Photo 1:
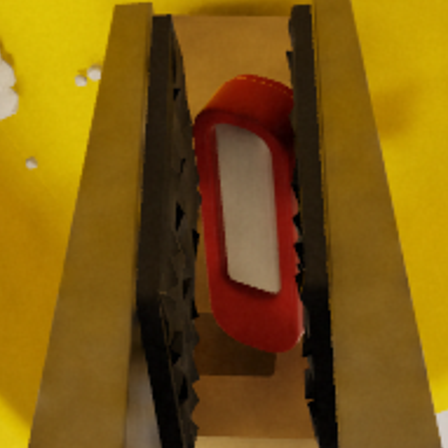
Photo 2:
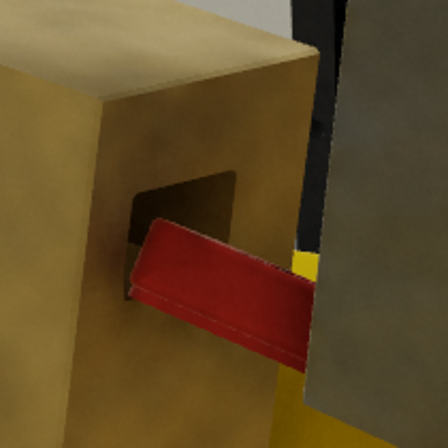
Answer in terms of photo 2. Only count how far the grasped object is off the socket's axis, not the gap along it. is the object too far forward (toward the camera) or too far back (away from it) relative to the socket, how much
too far forward, 5.8 mm
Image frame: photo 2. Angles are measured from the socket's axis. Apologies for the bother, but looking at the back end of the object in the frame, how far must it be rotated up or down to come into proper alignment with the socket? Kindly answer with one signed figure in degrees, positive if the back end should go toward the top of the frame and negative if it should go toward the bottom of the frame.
+2.9°
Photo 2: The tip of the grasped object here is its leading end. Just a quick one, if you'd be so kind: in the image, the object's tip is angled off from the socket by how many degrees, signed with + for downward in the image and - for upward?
-2.9°
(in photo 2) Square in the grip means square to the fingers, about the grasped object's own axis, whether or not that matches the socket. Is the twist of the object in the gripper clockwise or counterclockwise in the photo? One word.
clockwise
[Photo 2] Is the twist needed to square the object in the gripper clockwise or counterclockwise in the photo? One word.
counterclockwise
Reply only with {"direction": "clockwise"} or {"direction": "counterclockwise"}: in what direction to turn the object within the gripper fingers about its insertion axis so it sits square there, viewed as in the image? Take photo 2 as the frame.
{"direction": "counterclockwise"}
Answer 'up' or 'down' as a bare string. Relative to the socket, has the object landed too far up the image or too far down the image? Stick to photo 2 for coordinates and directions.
down
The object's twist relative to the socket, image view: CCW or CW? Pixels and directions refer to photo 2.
CW
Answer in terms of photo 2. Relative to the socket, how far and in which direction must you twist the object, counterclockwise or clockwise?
Twist it 22.0° counterclockwise.
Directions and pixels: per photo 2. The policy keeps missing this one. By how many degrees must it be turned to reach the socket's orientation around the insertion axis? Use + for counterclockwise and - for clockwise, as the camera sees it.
22.0°
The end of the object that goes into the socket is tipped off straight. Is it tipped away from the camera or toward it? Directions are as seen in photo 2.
toward
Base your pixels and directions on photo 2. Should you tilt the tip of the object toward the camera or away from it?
away
